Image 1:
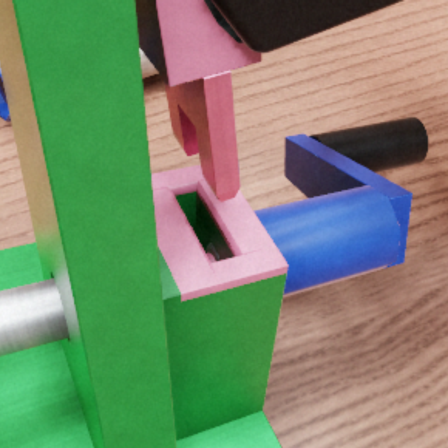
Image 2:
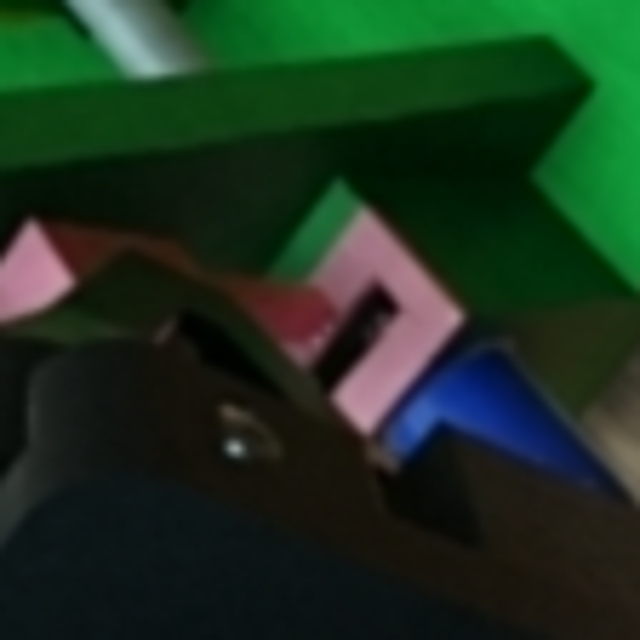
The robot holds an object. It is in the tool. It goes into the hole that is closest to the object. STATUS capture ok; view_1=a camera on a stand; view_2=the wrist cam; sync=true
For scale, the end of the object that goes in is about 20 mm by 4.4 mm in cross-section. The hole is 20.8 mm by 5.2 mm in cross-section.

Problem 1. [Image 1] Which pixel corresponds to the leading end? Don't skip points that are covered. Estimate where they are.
[206, 170]
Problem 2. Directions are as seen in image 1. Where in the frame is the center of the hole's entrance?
[203, 219]
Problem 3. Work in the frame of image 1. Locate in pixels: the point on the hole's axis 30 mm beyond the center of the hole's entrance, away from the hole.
[208, 70]
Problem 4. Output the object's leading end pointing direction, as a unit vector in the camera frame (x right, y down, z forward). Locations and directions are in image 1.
[0.02, 0.68, 0.73]
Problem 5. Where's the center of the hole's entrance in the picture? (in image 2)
[341, 351]
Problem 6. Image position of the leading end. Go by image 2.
[292, 357]
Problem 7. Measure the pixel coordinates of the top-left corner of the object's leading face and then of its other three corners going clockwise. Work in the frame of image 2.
[329, 290], [345, 311], [256, 423], [241, 401]
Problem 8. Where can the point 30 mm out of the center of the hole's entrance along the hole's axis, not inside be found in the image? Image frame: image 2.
[185, 367]
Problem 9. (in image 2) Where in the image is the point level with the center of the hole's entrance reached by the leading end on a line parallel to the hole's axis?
[345, 351]
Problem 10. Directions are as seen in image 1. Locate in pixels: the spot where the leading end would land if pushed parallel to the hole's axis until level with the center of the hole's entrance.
[205, 217]
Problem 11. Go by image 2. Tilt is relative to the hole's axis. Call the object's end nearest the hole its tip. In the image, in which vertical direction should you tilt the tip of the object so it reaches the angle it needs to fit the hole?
Up
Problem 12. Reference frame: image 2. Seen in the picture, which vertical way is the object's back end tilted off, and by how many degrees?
Up, 7°
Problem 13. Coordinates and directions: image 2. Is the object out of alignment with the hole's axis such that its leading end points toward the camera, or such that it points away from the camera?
Toward
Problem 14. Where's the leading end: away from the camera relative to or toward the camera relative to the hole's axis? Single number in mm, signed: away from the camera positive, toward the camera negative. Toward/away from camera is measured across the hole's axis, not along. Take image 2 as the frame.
-0.5
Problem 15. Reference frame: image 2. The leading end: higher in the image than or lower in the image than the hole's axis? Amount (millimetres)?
Lower, 0.1 mm
